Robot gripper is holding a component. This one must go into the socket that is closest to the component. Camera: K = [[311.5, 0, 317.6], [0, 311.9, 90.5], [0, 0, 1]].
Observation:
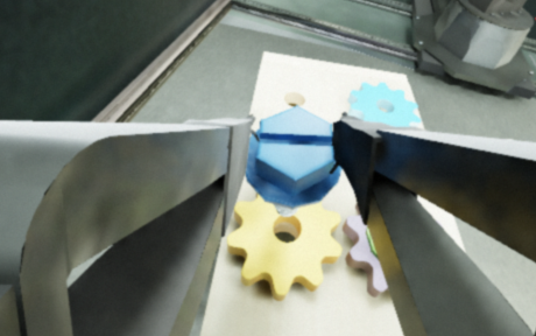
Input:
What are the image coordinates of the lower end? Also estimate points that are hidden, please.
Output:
(287, 205)
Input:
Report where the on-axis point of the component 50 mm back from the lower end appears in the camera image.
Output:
(295, 152)
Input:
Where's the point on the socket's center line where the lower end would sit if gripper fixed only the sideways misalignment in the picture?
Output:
(291, 214)
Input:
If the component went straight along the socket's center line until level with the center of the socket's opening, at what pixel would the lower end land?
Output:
(283, 218)
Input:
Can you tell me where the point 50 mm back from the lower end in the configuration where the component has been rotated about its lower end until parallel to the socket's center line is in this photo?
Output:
(306, 135)
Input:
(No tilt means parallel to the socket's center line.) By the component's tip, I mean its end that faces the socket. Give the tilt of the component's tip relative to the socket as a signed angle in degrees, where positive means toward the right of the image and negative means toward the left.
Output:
+2.0°
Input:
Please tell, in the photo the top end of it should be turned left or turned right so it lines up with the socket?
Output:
right
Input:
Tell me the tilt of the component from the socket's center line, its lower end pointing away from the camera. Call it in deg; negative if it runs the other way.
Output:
9.1
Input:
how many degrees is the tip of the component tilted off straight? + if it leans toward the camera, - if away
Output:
-9.1°
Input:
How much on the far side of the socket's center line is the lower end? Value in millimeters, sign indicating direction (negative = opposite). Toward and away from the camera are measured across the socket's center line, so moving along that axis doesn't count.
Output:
4
